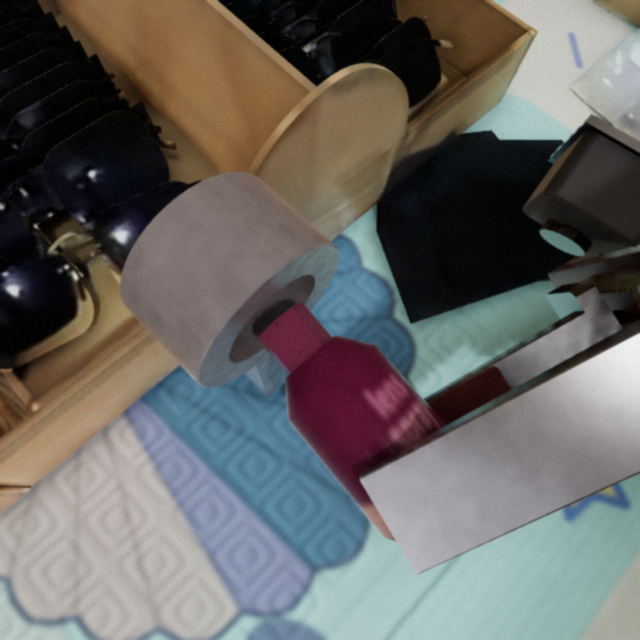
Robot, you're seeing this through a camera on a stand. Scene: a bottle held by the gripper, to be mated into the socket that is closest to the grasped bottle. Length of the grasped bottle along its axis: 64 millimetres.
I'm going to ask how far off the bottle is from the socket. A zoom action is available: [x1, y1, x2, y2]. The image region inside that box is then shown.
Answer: [170, 220, 450, 500]
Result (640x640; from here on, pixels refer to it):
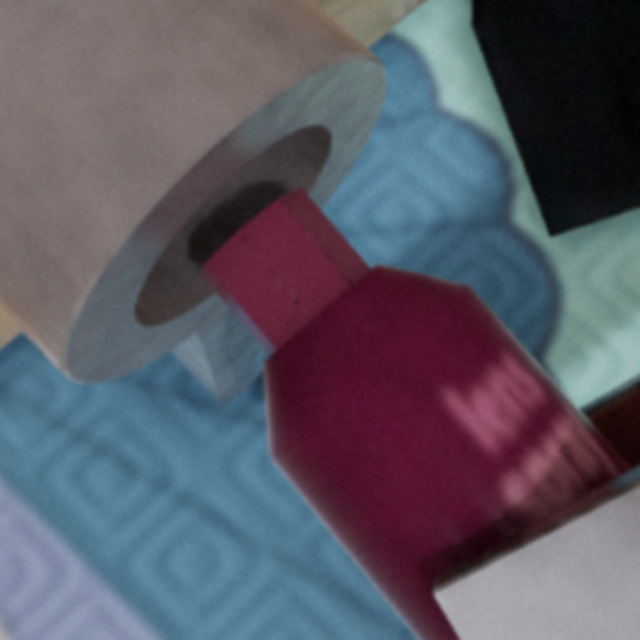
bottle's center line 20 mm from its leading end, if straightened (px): (370, 346)
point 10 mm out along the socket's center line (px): (294, 283)

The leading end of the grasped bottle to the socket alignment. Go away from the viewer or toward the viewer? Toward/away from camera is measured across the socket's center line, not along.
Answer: away

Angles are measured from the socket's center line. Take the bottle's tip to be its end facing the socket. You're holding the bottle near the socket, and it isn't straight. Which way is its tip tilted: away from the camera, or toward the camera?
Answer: toward

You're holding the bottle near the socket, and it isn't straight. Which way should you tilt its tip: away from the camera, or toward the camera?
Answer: away
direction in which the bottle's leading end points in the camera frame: [-0.65, -0.76, 0.07]
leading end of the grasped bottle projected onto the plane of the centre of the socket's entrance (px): (236, 217)
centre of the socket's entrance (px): (237, 228)
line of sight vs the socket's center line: 73.5 degrees

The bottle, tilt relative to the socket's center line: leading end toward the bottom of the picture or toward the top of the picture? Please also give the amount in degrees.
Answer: up, 5.4 degrees

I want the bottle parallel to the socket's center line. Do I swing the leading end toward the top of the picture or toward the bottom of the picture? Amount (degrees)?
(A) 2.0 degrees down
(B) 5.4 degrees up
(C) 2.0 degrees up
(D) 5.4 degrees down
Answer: D
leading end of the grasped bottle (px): (250, 230)
